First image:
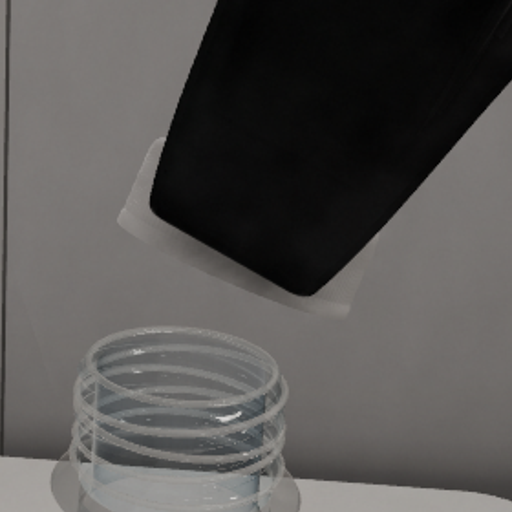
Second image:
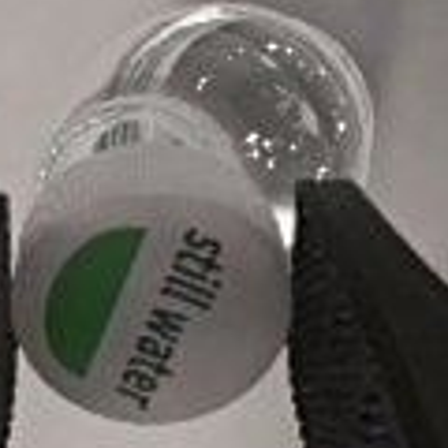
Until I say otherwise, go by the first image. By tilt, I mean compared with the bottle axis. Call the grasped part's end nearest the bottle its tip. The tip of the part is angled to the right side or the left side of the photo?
It is angled to the left side.
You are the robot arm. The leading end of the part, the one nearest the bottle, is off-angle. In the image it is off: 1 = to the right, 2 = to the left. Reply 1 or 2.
2
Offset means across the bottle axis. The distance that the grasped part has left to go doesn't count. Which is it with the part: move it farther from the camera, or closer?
Move it closer to the camera, 5.8 mm.
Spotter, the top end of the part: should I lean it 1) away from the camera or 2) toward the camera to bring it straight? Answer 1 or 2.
2
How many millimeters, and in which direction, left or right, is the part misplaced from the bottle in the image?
5.4 mm, right
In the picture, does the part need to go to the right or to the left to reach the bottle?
It needs to go to the left.
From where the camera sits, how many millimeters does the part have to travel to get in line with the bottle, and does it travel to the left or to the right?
5.4 mm, to the left
